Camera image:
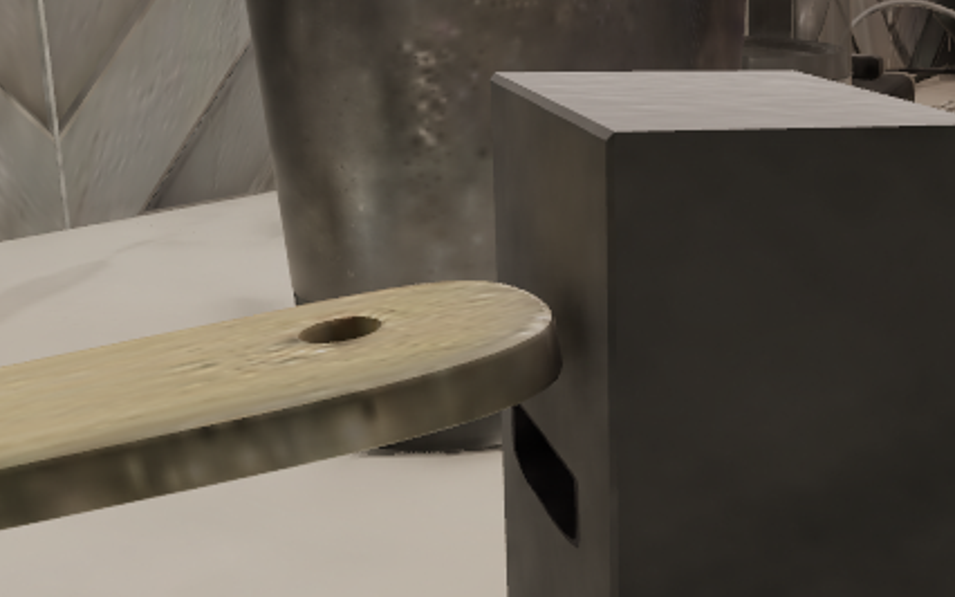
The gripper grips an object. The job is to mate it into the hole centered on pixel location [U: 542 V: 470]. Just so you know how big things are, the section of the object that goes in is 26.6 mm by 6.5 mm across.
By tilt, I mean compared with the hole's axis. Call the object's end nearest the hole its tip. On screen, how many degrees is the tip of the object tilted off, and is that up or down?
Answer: 9°, up

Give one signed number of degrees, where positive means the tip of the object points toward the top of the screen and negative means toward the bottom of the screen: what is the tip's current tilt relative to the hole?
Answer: 9

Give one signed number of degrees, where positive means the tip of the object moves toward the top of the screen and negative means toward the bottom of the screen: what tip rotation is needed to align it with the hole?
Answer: -9

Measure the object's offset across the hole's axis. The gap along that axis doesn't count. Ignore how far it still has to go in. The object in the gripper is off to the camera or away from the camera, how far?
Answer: To the camera, 16.2 mm.

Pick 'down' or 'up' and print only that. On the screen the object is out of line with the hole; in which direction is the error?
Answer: up
